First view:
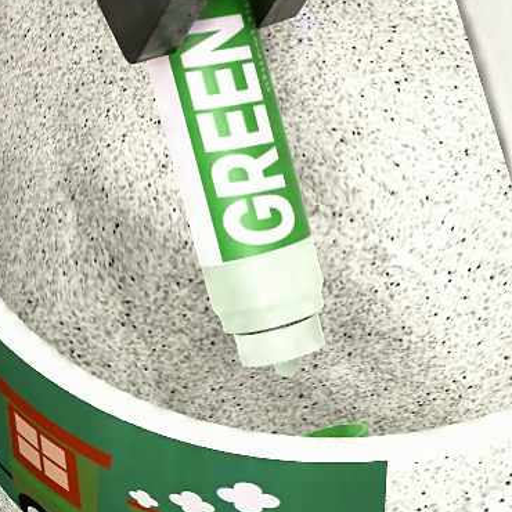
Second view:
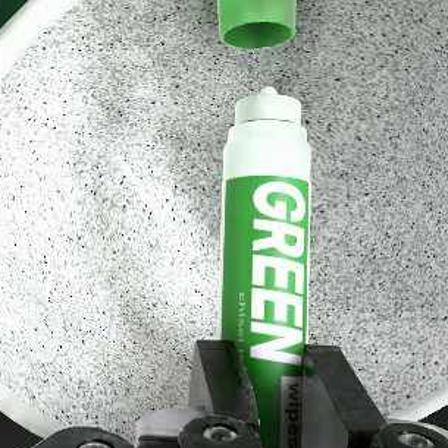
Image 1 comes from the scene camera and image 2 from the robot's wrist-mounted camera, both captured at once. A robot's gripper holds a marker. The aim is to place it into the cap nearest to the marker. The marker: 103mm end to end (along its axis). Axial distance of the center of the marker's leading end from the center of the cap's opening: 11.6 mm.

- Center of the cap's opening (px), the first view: (319, 440)
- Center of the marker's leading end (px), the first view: (289, 376)
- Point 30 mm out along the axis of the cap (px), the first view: (263, 261)
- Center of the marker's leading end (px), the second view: (268, 87)
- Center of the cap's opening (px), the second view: (257, 35)
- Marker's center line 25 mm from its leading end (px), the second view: (265, 204)
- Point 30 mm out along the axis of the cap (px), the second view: (261, 173)
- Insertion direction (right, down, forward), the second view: [-0.01, -0.99, 0.13]
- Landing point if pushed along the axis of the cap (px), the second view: (266, 34)
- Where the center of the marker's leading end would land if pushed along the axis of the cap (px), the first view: (311, 445)
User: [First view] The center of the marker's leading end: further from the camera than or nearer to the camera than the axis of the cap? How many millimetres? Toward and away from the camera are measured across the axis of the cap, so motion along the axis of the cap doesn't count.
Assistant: 1.2 mm nearer
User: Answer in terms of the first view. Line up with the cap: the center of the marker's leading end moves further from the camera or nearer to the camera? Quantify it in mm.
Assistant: 1.2 mm further
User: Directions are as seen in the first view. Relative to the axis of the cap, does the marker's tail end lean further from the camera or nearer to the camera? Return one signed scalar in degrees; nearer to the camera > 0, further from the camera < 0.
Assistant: -1.6
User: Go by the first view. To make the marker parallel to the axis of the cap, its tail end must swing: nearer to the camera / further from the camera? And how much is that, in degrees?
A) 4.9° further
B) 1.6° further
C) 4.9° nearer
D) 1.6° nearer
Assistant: D
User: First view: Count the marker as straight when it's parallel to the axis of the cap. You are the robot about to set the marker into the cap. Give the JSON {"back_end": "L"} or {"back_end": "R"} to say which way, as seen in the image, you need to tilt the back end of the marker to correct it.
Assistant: {"back_end": "L"}
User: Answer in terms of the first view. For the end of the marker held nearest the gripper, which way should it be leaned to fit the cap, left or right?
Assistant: left
